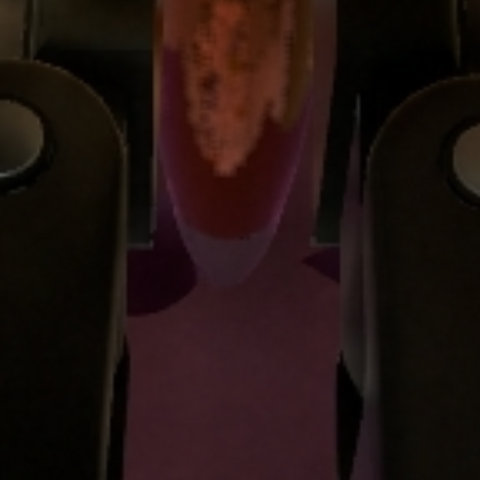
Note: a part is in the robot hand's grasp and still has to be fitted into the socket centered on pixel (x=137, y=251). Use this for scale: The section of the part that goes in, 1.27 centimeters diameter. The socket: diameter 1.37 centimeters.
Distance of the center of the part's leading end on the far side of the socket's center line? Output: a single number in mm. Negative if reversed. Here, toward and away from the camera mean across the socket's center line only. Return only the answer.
-6.8
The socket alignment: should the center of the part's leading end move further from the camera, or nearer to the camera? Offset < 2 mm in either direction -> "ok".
Further
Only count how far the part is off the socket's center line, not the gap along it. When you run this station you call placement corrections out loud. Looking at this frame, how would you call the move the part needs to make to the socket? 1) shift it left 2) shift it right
1
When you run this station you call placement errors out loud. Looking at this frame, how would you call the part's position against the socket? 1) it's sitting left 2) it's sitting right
2
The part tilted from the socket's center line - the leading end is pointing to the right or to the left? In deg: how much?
6.2° left
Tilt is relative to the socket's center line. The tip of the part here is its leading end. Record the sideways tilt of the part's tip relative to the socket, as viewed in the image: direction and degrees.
Left, 6.2°
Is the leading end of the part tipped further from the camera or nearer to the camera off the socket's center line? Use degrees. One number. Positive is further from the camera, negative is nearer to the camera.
2.1
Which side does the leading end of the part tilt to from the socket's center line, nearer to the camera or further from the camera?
Further
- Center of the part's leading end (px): [224, 270]
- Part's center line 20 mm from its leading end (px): [230, 160]
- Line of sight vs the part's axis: 27.2°
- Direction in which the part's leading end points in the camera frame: [-0.01, 0.62, 0.78]
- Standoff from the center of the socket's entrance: 5.0 mm
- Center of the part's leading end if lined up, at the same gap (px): [131, 226]
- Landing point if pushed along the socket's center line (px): [229, 295]
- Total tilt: 6.5°
